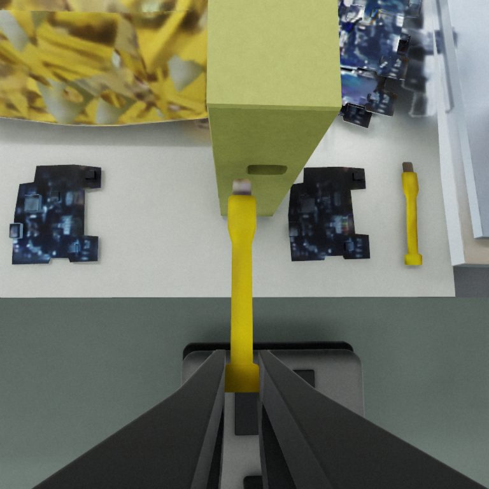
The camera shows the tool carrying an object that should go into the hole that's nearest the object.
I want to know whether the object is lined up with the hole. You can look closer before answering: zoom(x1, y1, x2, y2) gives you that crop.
zoom(150, 100, 320, 270)
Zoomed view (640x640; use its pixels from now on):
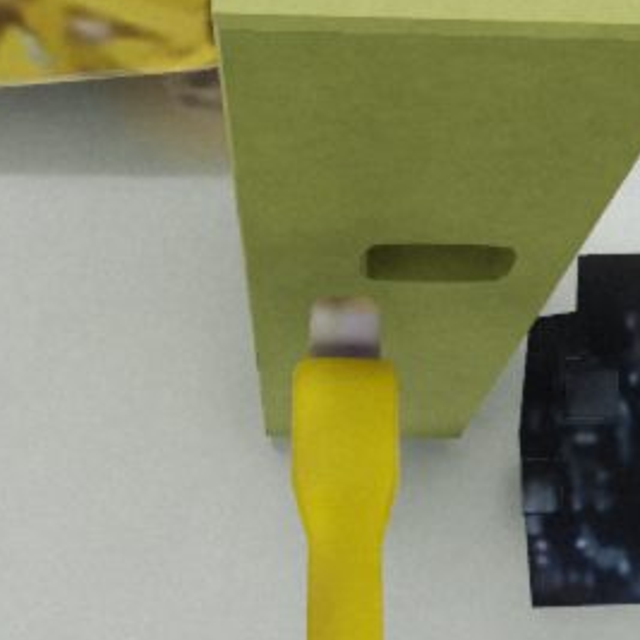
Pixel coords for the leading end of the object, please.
x=345, y=301
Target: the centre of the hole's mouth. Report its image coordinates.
x=437, y=263
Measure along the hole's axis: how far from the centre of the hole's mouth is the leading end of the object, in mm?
6.2 mm
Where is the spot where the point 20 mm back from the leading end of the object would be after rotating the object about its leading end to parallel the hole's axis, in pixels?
x=345, y=515
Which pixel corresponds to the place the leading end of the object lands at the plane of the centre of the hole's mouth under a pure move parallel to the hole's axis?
x=345, y=237
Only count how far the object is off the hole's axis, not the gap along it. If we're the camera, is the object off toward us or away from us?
toward us
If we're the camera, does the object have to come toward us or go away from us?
away from us
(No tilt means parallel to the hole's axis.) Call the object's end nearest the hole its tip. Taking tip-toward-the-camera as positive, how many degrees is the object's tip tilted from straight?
-14 degrees
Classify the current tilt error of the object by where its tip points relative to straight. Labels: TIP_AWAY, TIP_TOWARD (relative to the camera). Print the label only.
TIP_AWAY
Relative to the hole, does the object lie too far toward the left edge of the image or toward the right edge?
It lies too far toward the left edge.
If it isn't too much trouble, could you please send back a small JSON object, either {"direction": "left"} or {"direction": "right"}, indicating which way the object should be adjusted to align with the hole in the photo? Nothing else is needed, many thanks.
{"direction": "right"}
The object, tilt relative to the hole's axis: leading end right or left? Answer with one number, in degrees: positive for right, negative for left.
-1
